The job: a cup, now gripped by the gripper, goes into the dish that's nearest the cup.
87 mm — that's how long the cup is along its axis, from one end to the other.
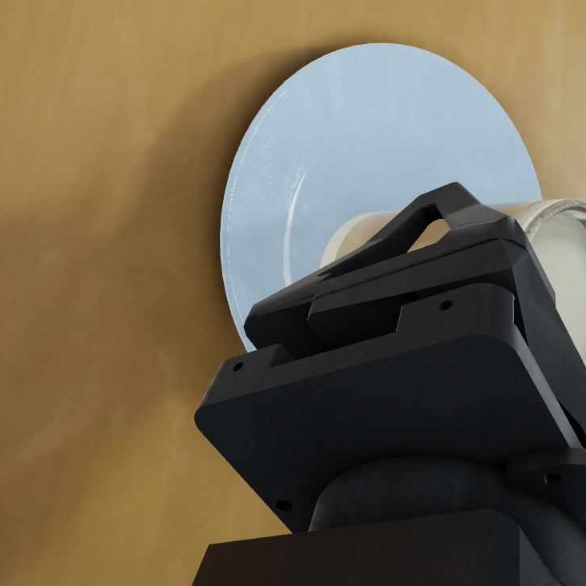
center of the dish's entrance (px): (411, 242)
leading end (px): (368, 276)
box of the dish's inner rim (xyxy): [232, 49, 541, 435]
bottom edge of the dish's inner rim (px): (414, 435)
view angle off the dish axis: 38°
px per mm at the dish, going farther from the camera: 2.0
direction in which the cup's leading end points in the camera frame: [-0.59, -0.05, 0.81]
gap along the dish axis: 3 mm
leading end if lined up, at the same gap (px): (415, 241)
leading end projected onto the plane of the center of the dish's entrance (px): (364, 275)
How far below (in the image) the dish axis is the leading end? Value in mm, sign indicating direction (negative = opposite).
+13
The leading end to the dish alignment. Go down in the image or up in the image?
up
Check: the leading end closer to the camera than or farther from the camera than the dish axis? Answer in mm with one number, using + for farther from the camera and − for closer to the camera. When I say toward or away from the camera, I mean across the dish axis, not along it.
-22
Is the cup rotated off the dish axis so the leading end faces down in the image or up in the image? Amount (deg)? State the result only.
4° up
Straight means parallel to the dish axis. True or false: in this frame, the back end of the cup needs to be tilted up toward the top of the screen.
True
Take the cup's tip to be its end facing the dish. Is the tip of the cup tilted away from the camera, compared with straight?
No
